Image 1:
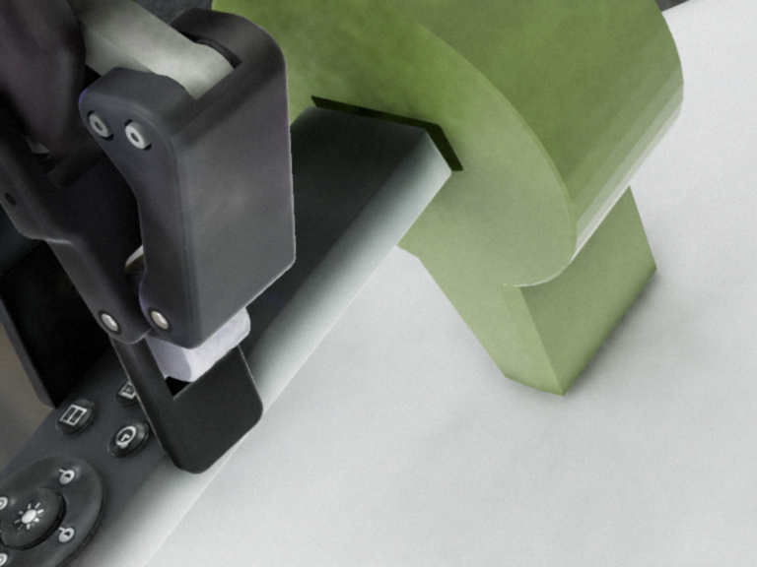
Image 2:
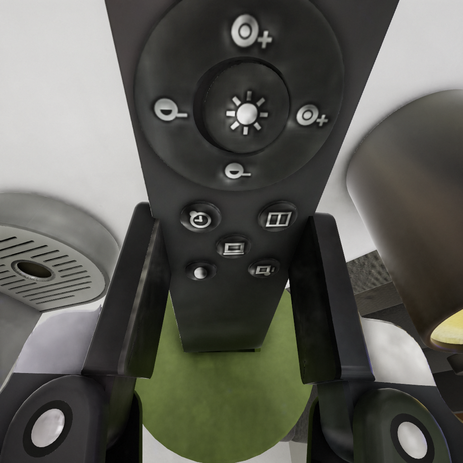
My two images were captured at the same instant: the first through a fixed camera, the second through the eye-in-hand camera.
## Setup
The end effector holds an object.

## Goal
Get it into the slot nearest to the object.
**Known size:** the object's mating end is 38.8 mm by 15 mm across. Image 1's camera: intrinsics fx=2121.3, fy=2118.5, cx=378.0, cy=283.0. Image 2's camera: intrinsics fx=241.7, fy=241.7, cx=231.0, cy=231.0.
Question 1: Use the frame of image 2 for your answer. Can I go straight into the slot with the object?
Not yet. Turn the object 3 degrees clockwise, as seen from its back end. Then push it straight in.
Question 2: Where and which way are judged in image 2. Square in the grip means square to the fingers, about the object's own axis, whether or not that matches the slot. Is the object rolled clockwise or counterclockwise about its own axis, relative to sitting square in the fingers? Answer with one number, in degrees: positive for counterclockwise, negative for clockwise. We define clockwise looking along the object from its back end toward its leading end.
5
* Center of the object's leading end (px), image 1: [381, 139]
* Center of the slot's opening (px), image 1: [387, 134]
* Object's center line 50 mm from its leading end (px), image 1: [243, 309]
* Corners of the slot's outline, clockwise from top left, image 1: [309, 95], [439, 124], [467, 176], [338, 144]
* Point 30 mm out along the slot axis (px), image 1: [305, 233]
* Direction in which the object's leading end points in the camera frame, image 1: [0.58, -0.74, 0.36]
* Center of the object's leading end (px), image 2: [222, 335]
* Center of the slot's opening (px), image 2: [222, 336]
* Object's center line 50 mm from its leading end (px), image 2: [227, 281]
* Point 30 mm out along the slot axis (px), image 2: [223, 310]
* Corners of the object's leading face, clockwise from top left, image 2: [185, 323], [256, 320], [261, 348], [183, 353]
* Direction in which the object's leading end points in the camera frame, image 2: [-0.06, 0.71, 0.70]
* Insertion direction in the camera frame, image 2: [-0.05, 0.69, 0.72]
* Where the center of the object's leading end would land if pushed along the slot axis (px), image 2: [222, 337]
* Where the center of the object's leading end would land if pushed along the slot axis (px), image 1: [385, 133]
